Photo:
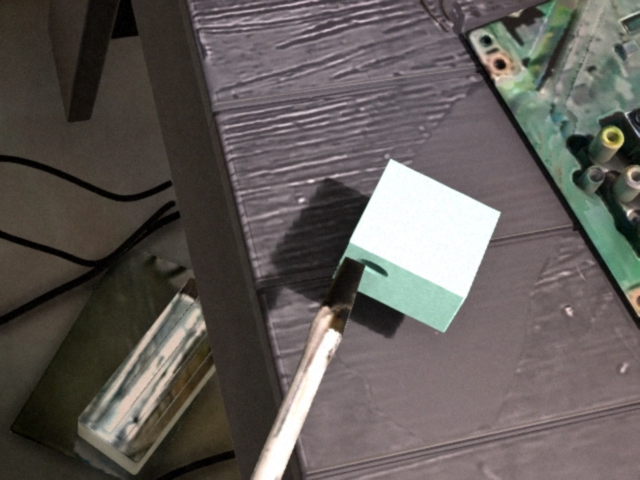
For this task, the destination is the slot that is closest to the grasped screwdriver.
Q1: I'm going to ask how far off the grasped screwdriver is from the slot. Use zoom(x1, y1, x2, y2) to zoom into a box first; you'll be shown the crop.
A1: zoom(290, 210, 400, 320)
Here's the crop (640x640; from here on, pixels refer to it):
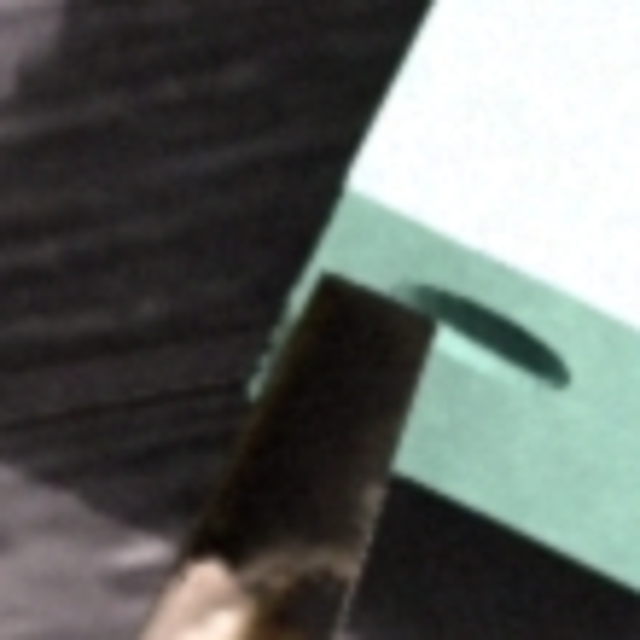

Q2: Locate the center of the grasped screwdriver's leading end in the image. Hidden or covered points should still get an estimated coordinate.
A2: [379, 297]

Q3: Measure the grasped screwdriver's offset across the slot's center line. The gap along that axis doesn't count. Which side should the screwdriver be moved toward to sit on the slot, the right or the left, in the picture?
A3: right

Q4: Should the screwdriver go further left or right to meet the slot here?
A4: right

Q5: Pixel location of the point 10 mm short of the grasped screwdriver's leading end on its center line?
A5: [311, 463]

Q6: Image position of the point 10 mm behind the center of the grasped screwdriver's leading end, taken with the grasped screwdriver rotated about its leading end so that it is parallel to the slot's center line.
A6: [306, 446]

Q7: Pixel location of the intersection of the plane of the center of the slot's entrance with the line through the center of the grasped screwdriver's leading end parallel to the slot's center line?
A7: [401, 254]

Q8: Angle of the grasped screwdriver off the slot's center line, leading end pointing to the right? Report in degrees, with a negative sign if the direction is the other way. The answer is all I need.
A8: -3

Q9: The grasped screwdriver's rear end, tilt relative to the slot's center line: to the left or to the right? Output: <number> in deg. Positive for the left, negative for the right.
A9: -3

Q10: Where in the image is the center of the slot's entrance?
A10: [479, 336]

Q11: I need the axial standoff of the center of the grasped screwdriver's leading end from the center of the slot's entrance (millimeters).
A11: 3 mm

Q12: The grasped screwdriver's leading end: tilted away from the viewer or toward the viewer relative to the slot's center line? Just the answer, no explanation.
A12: Toward

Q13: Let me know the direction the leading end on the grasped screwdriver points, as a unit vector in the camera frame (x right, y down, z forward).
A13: [0.33, -0.77, 0.55]
